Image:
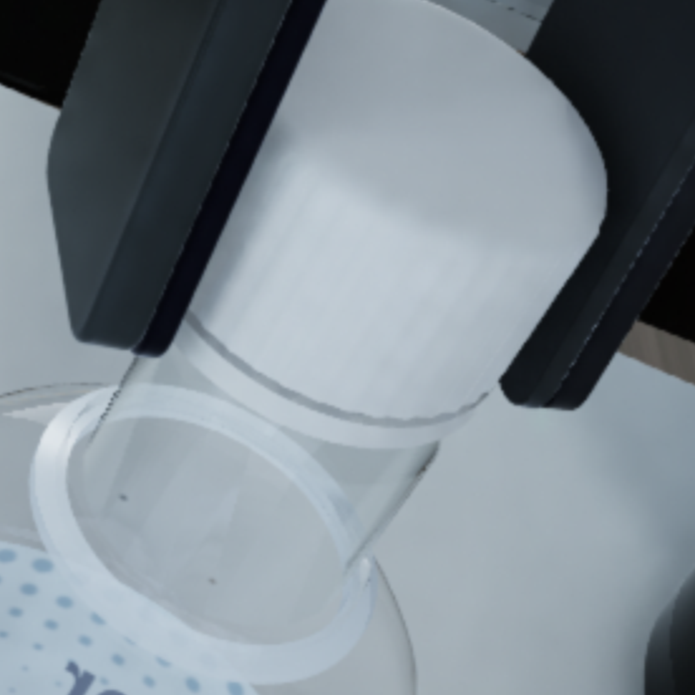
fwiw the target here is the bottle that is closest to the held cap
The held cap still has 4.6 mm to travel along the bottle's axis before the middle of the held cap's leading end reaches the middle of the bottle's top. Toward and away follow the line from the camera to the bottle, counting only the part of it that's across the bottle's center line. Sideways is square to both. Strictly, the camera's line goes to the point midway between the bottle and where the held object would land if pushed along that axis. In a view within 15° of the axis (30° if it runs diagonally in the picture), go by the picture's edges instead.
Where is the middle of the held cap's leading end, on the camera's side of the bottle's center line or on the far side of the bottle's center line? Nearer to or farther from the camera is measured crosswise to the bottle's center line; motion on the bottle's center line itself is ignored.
far side
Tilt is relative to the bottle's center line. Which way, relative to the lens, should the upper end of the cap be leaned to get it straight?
Away from the lens
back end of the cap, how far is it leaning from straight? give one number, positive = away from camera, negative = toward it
-5°
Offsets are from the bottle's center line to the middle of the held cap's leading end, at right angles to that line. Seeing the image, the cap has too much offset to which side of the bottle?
The left
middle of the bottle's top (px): (306, 366)
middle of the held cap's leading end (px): (317, 296)
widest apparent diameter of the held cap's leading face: 390 px
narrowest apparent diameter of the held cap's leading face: 240 px
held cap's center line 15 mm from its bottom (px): (409, 140)
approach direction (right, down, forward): [-0.42, 0.71, 0.56]
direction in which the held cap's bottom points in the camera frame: [-0.37, 0.68, 0.63]
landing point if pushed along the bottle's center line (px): (288, 342)
